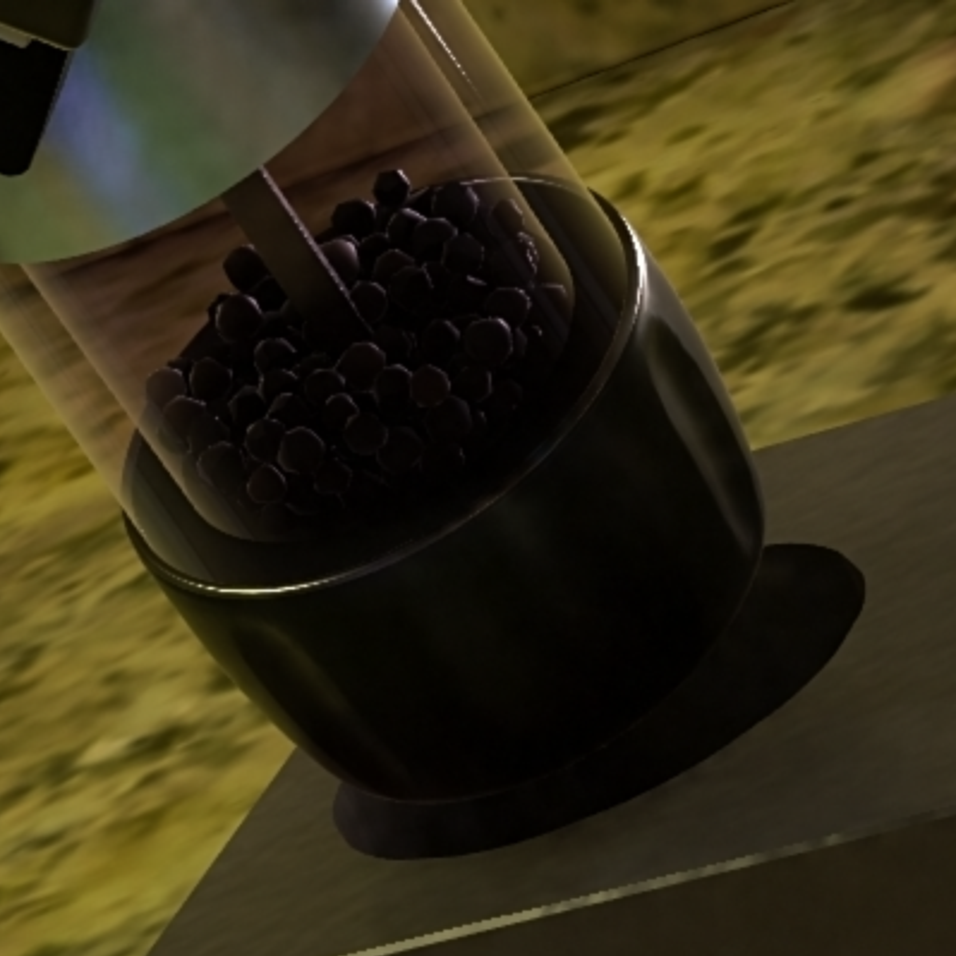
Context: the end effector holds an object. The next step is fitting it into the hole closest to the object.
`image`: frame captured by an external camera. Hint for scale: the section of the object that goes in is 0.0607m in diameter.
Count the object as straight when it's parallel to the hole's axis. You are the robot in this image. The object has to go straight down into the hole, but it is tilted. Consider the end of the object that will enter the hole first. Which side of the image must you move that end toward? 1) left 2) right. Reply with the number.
1
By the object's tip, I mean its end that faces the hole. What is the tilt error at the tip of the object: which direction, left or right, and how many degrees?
Right, 7°
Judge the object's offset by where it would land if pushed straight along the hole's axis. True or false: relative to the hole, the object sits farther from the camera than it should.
False
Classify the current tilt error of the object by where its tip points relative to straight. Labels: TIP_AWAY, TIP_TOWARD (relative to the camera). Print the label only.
TIP_AWAY
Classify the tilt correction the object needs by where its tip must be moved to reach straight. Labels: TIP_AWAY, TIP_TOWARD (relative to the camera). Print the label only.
TIP_TOWARD
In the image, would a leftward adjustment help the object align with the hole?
No
